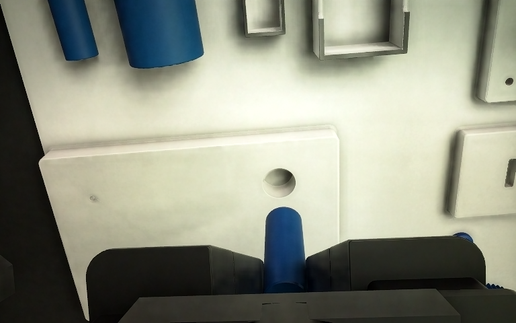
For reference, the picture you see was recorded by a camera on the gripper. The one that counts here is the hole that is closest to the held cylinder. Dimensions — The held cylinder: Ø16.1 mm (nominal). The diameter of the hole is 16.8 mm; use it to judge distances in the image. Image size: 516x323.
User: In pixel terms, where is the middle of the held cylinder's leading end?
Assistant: [283, 221]
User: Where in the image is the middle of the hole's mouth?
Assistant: [279, 183]
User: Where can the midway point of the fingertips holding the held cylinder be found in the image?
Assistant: [288, 270]
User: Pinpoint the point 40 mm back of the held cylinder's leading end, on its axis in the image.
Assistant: [285, 282]
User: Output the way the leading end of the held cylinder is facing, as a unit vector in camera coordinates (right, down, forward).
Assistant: [0.04, -0.43, 0.90]
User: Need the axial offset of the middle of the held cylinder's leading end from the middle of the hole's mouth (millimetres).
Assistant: 33.4 mm
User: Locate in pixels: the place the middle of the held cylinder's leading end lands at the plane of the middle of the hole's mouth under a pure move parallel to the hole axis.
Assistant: [278, 187]
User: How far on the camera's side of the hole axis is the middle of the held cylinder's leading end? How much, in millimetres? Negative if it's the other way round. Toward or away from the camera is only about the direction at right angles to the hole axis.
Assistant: -2.0
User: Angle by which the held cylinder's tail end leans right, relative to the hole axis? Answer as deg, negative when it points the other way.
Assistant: -4
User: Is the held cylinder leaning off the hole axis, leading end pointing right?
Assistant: yes
